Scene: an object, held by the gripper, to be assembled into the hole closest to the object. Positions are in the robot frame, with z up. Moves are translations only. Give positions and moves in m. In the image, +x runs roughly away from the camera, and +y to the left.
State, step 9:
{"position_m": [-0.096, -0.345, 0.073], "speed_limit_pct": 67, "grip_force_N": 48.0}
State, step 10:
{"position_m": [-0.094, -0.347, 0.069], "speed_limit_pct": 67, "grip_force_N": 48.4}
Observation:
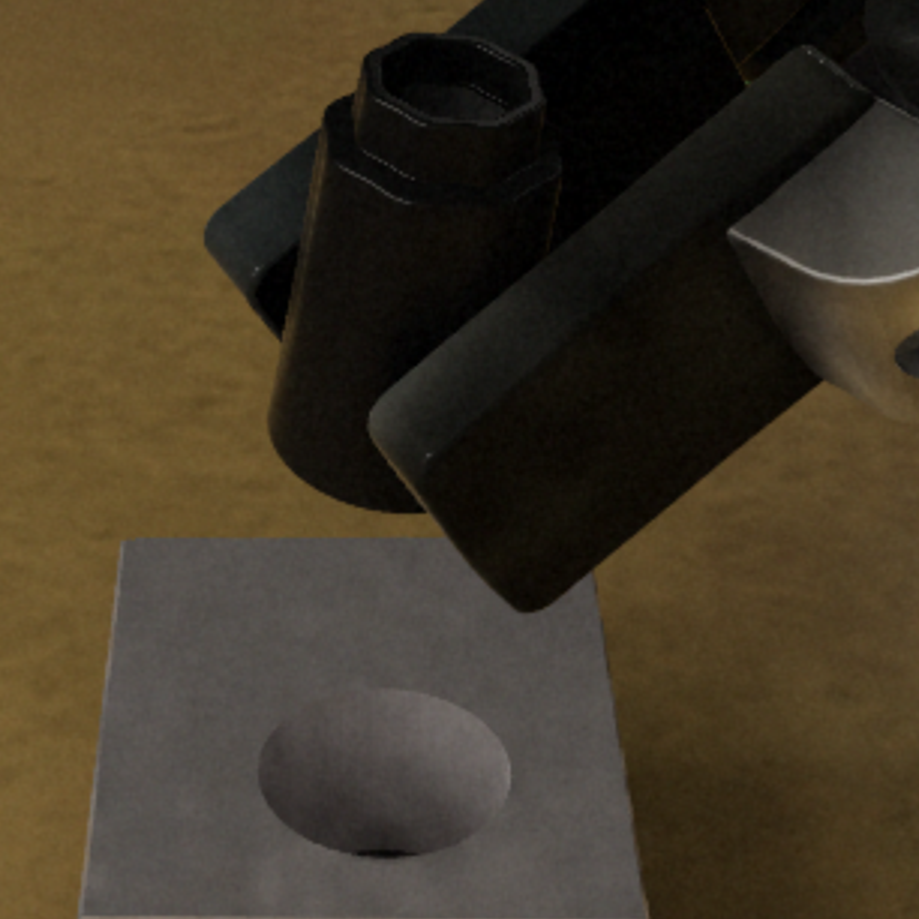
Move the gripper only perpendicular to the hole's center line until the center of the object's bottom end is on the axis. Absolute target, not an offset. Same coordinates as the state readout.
[-0.094, -0.347, 0.069]
